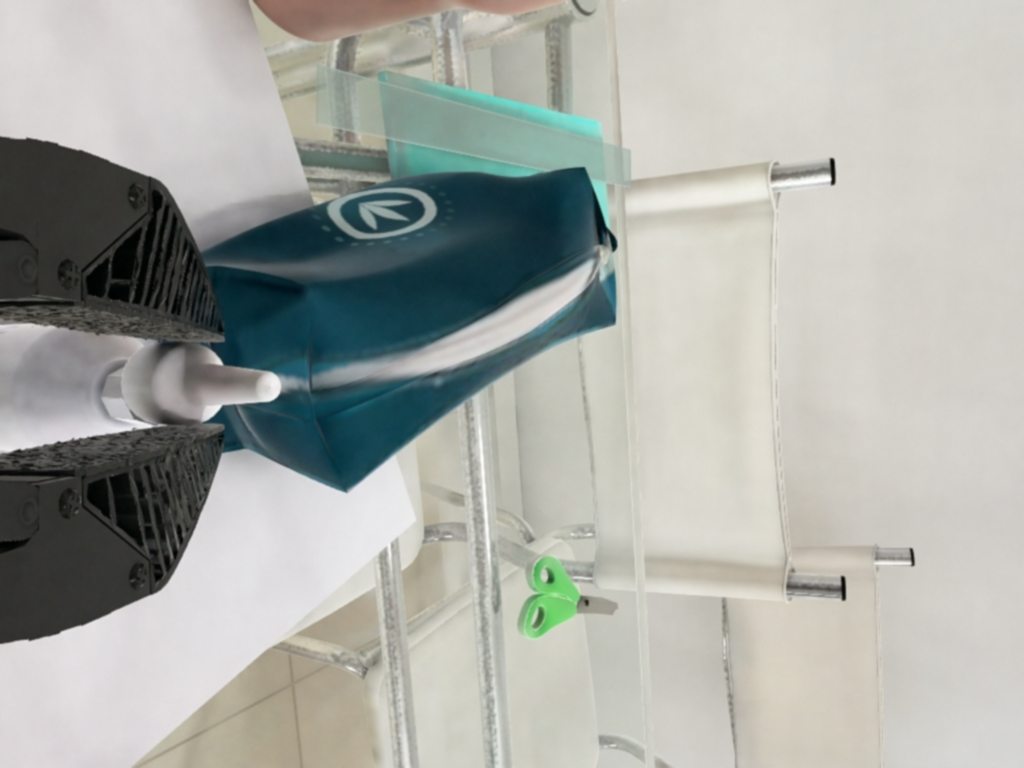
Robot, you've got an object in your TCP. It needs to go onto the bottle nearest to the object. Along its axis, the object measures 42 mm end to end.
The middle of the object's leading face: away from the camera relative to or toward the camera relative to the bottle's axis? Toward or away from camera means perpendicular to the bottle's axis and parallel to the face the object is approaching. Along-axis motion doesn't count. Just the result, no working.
Toward
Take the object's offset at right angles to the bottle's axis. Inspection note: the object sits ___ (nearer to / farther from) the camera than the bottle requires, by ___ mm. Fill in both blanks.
Nearer to, 3 mm
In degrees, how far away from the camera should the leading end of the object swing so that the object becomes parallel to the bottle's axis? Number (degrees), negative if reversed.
1
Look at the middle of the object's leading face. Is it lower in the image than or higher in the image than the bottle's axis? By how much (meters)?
Higher, 0.003 m
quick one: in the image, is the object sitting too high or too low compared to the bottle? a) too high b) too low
a
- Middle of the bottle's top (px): (153, 395)
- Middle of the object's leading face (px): (159, 383)
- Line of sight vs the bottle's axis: 29°
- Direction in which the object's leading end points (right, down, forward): [-0.80, -0.02, 0.60]
